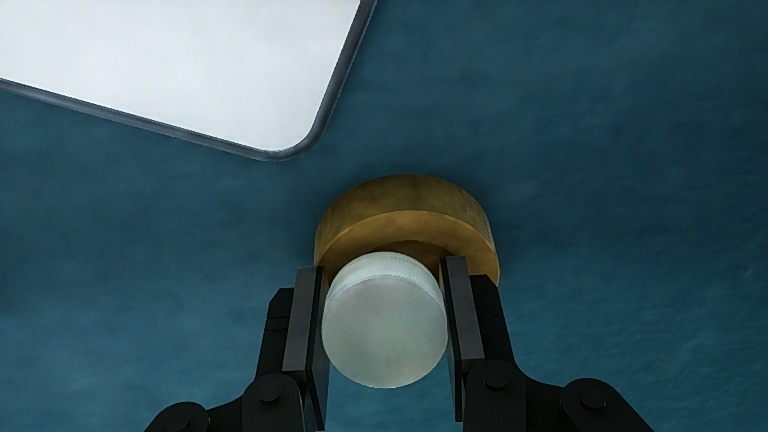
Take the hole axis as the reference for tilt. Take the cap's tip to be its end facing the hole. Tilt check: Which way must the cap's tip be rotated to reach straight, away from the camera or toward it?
The tip must be rotated 22° toward the camera.
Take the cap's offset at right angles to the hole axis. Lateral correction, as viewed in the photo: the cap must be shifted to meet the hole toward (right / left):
Right
